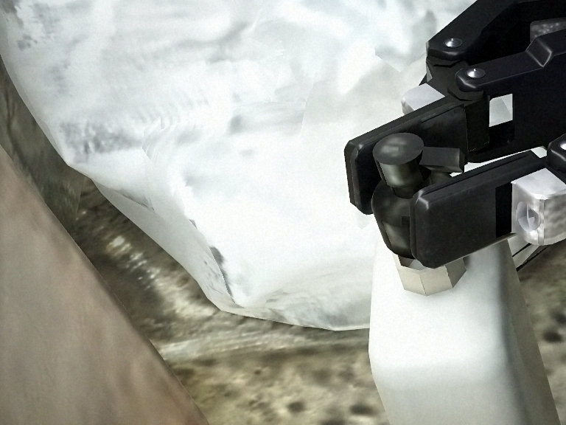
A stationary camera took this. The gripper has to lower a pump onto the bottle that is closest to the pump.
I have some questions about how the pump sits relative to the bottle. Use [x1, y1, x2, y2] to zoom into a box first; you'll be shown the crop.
[310, 80, 560, 330]
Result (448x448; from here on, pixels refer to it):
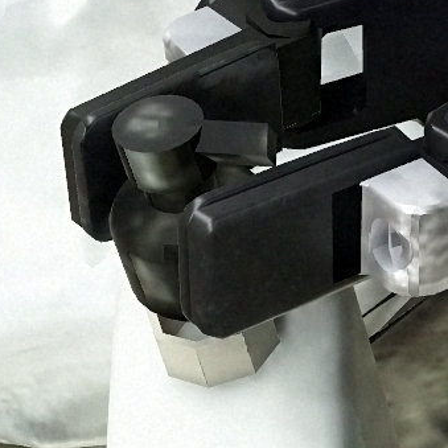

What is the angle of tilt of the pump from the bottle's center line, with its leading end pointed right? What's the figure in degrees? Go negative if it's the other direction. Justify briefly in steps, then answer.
Leading end at (210, 272)
30 mm back along its center line: (157, 125)
If it were straight, that would be at (161, 124)
The difference has a component of 4.3 px left
At about 6.78 px/mm, that's 4.3 / 6.78 = 0.6 mm
Its tail end leans asin(0.6 / 30) = 1° that way, so its leading end points right
Answer: 1

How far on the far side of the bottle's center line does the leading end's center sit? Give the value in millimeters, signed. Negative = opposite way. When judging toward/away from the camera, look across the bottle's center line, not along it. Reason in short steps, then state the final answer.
Leading end at (210, 272), bottle at (205, 304)
Gap along the axis ≈ 13.0 mm
Pushed straight on, it lands at (230, 333)
Its miss has a component of 35.4 px toward the camera
Scale that way ≈ 4.17 px/mm
Offset = 35.4 / 4.17 = 8.5 mm
Answer: -8.5

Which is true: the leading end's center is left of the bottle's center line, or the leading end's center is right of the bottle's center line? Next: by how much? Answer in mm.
right, 2.4 mm
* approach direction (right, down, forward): [0.29, 0.73, 0.61]
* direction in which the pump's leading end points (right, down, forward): [0.31, 0.73, 0.61]
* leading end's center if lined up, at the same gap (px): (185, 243)
